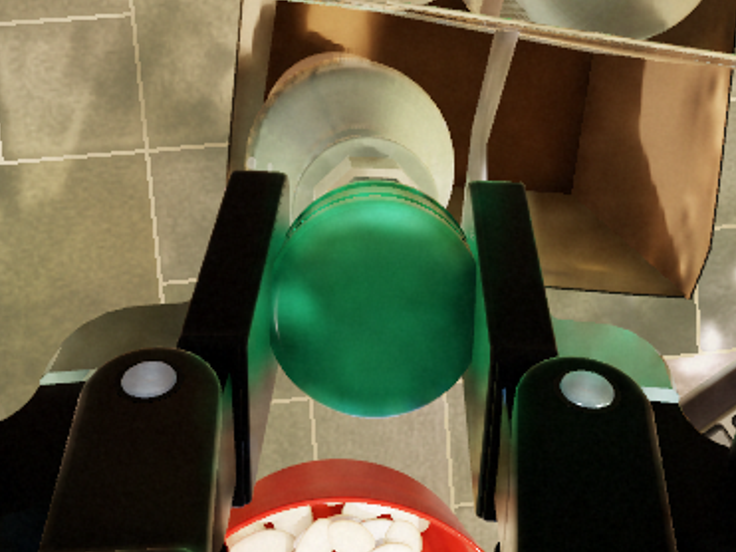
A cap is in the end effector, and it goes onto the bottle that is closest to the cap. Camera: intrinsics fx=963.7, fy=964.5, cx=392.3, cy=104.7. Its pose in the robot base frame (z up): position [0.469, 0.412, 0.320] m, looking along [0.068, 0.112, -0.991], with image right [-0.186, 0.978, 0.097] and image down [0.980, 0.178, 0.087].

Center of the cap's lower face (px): (375, 276)
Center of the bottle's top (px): (373, 227)
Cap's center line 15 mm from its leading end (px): (375, 309)
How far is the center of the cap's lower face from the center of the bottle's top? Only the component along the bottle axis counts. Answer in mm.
Unclear when looking along the axis: about 18 to 35 mm. A look from the side would settle it.
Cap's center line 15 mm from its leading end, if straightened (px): (385, 311)
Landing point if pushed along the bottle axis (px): (360, 225)
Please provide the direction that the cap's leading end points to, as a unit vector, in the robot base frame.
[0.00, 0.08, -1.00]
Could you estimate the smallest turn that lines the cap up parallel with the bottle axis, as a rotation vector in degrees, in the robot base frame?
[-5, 0, 0]
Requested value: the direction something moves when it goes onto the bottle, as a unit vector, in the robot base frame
[0.00, 0.00, -1.00]
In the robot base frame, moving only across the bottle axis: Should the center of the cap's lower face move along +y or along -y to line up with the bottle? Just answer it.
+y
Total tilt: 4.7°
